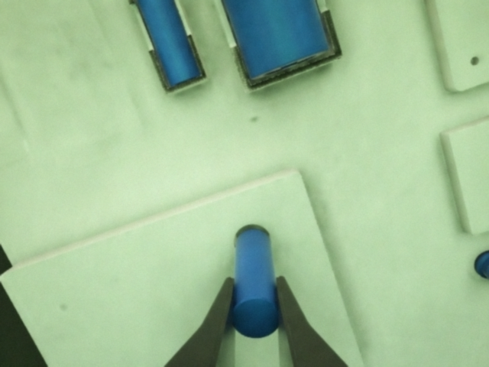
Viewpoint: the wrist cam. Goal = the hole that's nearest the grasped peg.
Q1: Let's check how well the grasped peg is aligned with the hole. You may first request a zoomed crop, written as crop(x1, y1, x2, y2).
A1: crop(150, 180, 310, 340)
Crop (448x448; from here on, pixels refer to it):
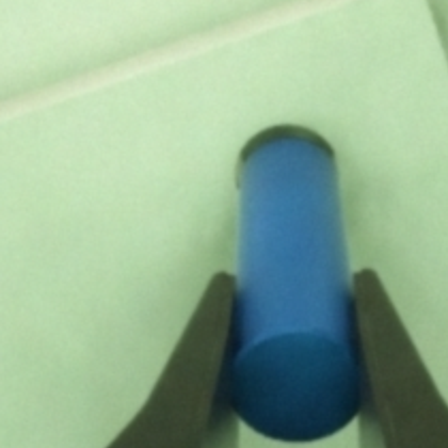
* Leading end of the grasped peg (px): (289, 180)
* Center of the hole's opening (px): (287, 174)
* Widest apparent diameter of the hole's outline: 104 px
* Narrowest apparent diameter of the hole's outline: 96 px
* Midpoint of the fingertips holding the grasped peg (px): (302, 312)
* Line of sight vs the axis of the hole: 23°
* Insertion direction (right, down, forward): [0.02, -0.23, 0.97]
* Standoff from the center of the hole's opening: 2 mm
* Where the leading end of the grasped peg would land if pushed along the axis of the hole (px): (289, 175)
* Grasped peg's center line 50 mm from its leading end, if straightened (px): (290, 356)
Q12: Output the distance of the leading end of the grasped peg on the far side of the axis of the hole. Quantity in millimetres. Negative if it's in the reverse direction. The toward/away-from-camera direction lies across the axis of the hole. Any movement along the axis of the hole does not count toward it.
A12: 0
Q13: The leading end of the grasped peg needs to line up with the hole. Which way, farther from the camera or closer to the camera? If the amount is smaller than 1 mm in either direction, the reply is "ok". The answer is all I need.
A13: ok
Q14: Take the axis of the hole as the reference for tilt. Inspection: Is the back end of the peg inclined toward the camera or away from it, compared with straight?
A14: The back end is inclined 5° away from the camera.
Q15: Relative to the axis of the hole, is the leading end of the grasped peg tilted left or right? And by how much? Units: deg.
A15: Left, 1°
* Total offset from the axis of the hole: 0 mm
